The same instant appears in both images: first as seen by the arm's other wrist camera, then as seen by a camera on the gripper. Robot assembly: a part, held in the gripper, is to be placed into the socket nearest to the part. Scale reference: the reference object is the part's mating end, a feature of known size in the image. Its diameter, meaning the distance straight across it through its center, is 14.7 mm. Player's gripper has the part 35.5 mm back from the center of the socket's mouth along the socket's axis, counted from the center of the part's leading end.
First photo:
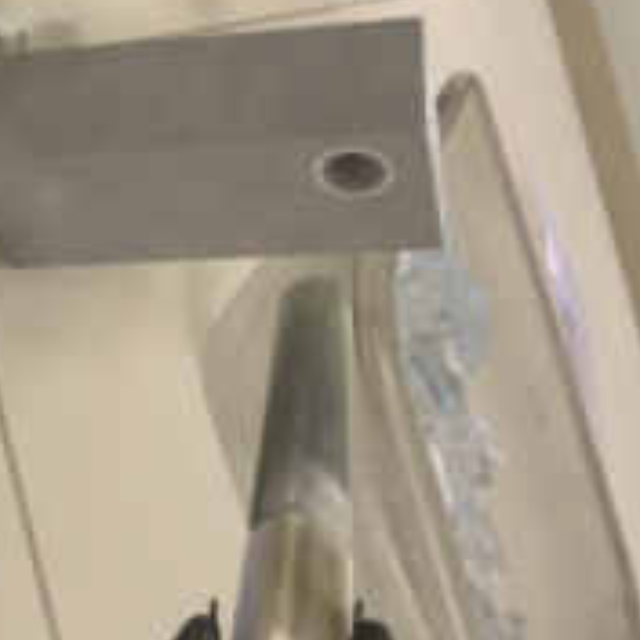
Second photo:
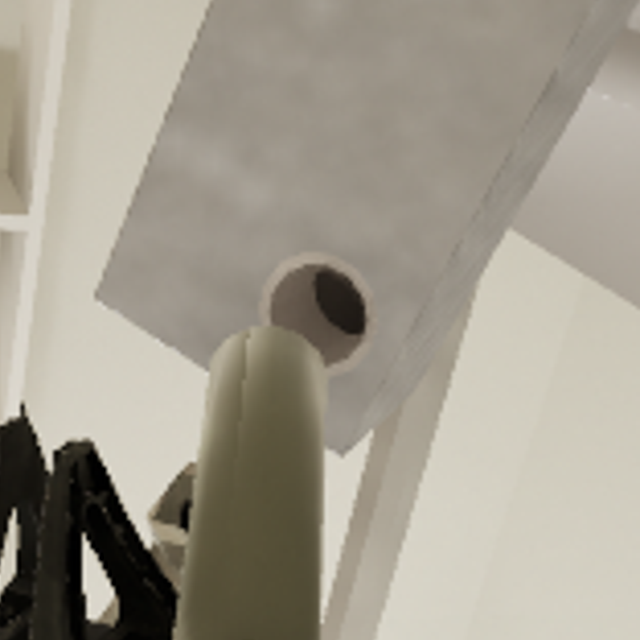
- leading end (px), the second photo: [267, 372]
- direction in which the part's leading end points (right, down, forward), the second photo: [0.12, -0.64, 0.76]
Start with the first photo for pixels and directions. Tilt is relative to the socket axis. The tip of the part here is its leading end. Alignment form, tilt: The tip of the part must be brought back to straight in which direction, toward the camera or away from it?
The tip must be brought back 26° toward the camera.
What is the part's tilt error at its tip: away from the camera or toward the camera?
The tip is off by 26° away from the camera.
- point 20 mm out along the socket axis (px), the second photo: [262, 352]
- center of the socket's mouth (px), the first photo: [353, 173]
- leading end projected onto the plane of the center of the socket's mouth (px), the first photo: [325, 159]
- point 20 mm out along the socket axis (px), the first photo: [350, 250]
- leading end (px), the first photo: [315, 305]
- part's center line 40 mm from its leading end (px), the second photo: [250, 588]
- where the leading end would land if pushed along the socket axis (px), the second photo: [366, 303]
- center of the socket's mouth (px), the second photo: [317, 315]
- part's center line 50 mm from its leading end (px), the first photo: [299, 519]
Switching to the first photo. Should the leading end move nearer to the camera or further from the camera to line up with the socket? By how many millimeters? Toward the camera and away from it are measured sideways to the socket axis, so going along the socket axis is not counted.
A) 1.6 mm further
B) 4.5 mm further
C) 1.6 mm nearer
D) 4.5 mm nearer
B
